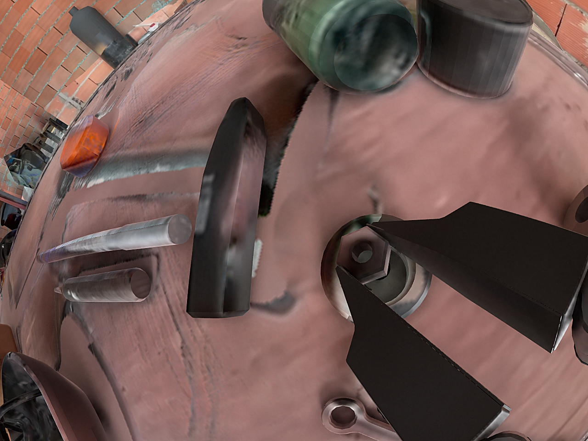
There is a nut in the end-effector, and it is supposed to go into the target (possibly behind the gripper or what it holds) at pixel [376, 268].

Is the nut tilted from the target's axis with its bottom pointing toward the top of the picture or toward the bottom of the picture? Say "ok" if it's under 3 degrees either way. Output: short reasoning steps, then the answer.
Bottom at (367, 260)
10 mm back along its center line: (361, 251)
If it were straight, that would be at (366, 254)
The difference has a component of 3.5 px toward the top of the picture
At about 3.58 px/mm, that's 3.5 / 3.58 = 1.0 mm
Its top leans asin(1.0 / 10) = 6° that way, so its bottom points toward the bottom of the picture
Answer: down
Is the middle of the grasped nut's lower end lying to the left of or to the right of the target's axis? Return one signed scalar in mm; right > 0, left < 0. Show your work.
Bottom at (367, 260), target at (376, 268)
Gap along the axis ≈ 3.6 mm
Pushed straight in, it lands at (367, 261)
Its miss has a component of 8.5 px left
Scale that way ≈ 3.05 px/mm
Offset = 8.5 / 3.05 = 2.8 mm
Answer: -2.8
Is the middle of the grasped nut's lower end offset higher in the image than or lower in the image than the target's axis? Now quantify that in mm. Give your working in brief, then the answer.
Bottom at (367, 260), target at (376, 268)
Gap along the axis ≈ 3.6 mm
Pushed straight in, it lands at (367, 261)
Its miss has a component of 7.2 px toward the top of the picture
Scale that way ≈ 3.05 px/mm
Offset = 7.2 / 3.05 = 2.4 mm
Answer: 2.4 mm higher
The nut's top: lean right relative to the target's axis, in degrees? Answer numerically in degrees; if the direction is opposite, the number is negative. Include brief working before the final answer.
Bottom at (367, 260)
10 mm back along its center line: (361, 251)
If it were straight, that would be at (366, 254)
The difference has a component of 4.4 px left
At about 3.6 px/mm, that's 4.4 / 3.6 = 1.2 mm
Its top leans asin(1.2 / 10) = 7° that way, so its bottom points right
Answer: -7
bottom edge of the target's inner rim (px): (378, 307)
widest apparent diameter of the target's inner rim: 78 px
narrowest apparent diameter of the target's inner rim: 76 px
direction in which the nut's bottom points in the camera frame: [0.43, 0.37, 0.83]
